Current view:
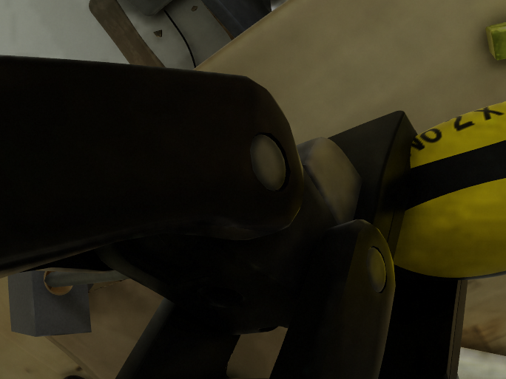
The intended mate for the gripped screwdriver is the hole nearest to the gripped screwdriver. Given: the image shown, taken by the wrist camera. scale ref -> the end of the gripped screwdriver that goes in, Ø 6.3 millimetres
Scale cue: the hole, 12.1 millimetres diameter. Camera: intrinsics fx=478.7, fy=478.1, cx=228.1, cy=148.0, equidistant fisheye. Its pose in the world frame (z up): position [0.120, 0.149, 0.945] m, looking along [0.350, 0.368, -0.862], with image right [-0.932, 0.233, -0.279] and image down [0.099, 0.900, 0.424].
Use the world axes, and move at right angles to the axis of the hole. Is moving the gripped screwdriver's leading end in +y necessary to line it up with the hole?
Yes

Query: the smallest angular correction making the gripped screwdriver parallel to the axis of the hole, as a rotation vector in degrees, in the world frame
[-1, 5, 3]

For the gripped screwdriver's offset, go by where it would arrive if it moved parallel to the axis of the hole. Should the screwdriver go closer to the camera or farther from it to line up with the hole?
Farther

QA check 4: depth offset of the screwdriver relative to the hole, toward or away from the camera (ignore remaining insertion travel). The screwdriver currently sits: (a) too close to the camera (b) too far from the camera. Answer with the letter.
a

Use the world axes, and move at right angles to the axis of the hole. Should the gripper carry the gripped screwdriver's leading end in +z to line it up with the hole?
No

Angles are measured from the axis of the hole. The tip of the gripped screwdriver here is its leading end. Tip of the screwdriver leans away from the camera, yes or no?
No
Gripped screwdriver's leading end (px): (46, 280)
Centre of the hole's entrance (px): (58, 279)
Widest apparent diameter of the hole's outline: 29 px
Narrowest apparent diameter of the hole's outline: 26 px
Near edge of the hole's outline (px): (45, 280)
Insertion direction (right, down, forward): [-0.66, 0.27, 0.70]
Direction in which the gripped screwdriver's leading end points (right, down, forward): [-0.73, 0.28, 0.62]
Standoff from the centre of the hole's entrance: 1.6 mm
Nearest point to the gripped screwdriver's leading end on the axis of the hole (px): (60, 278)
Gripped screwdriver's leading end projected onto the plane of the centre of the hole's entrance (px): (44, 280)
